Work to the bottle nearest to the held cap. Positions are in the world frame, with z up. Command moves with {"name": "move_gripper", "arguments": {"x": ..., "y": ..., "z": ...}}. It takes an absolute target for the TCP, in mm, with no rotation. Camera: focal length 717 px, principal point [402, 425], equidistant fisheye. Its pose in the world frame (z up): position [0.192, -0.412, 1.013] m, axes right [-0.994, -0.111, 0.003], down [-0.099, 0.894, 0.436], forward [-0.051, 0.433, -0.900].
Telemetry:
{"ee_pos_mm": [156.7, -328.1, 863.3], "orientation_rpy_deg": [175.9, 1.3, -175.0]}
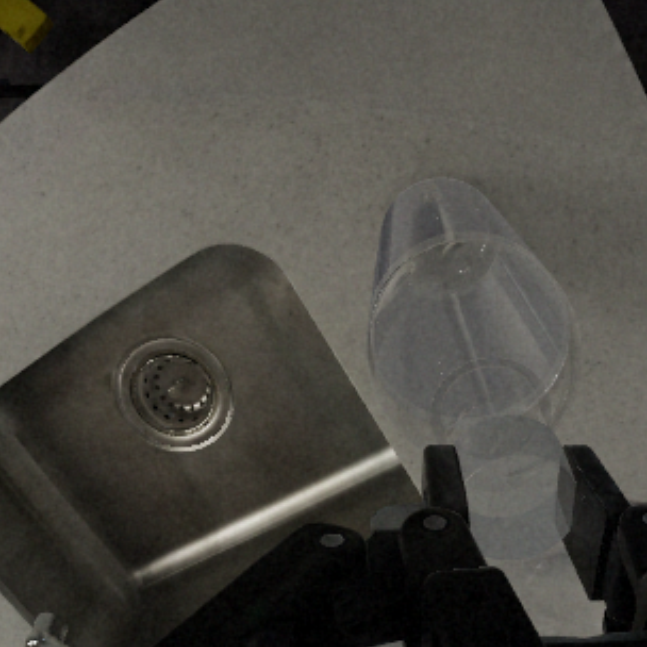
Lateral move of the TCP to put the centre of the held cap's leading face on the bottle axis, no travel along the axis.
{"name": "move_gripper", "arguments": {"x": 158.0, "y": -331.3, "z": 863.3}}
